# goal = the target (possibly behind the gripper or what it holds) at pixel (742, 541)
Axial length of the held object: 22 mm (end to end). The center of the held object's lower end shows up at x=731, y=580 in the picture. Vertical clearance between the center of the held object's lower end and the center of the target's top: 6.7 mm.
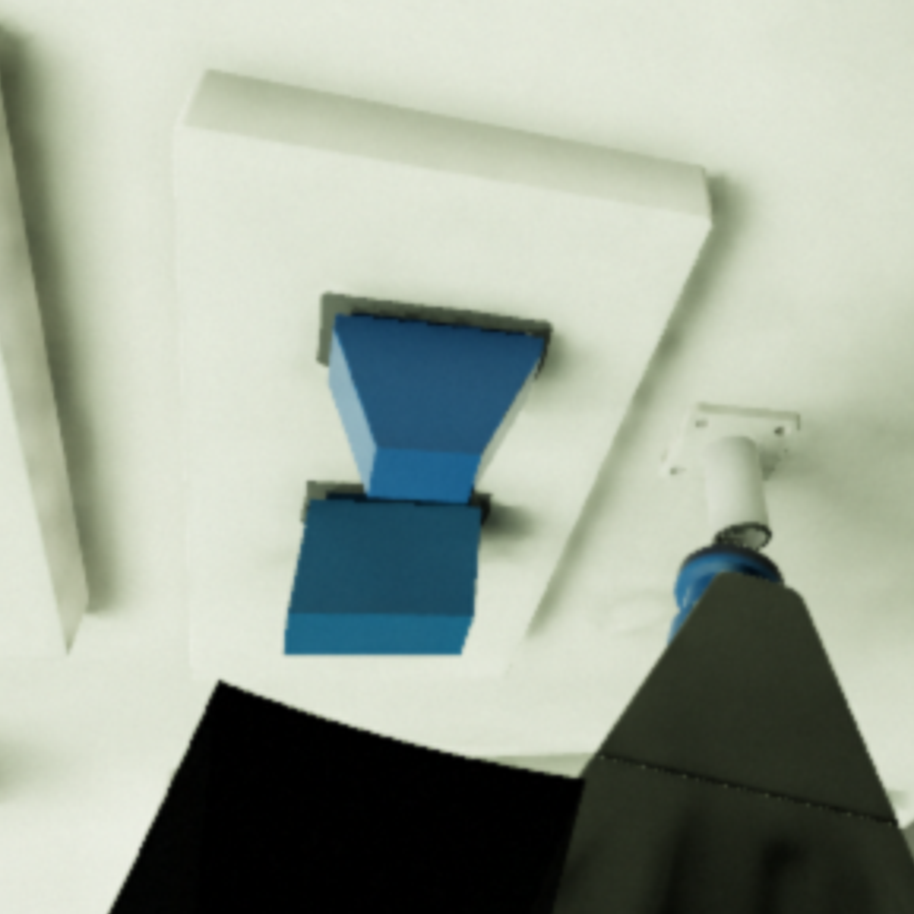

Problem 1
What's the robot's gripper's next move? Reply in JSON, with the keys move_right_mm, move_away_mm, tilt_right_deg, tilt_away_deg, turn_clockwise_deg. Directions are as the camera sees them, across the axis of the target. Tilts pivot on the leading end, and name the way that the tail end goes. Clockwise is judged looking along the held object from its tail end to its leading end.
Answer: {"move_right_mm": 2.2, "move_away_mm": 2.8, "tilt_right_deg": 13, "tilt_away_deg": 19, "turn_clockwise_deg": 0}
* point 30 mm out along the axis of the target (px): x=775, y=774
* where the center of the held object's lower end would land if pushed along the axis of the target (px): x=725, y=534
